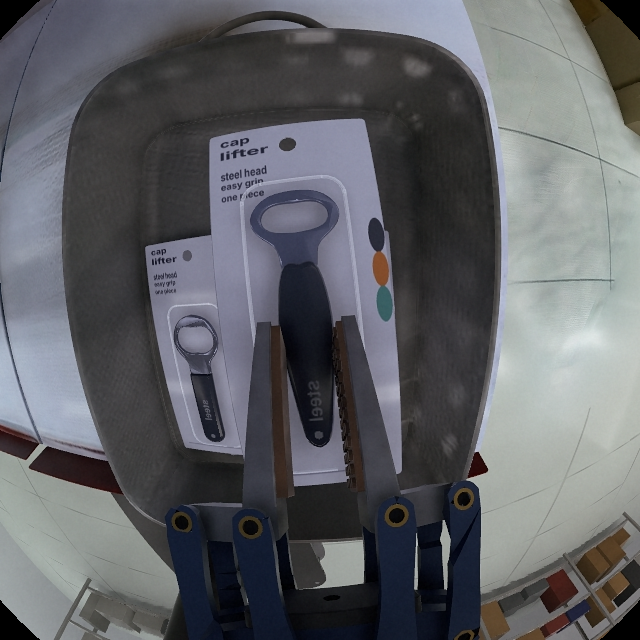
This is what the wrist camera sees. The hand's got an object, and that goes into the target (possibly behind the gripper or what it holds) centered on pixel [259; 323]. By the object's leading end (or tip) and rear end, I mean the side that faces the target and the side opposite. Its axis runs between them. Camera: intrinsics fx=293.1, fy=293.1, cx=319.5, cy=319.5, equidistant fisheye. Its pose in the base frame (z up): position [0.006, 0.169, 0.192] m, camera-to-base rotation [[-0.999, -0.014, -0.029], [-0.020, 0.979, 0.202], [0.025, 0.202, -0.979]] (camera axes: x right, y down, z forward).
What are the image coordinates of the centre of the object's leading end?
(304, 304)
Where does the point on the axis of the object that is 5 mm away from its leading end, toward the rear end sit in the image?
(303, 304)
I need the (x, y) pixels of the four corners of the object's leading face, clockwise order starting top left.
(210, 139), (364, 119), (401, 472), (251, 486)
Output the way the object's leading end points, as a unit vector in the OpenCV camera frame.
[-0.01, -0.06, 1.00]
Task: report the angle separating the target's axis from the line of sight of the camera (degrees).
16 degrees
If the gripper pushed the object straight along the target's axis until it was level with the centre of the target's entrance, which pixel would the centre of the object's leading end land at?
(305, 299)
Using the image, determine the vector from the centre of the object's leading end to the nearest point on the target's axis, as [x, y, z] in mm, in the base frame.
[20.1, 10.7, 0.0]
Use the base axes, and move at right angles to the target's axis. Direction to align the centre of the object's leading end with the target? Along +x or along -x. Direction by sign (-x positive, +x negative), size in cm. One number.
-2.01
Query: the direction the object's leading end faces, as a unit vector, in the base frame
[-0.02, 0.14, -0.99]
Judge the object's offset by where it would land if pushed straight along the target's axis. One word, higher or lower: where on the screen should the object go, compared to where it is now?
lower
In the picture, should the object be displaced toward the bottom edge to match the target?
Yes
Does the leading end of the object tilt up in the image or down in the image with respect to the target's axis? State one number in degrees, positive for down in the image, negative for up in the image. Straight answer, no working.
8
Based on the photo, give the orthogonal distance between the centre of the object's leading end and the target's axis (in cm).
2.28 cm
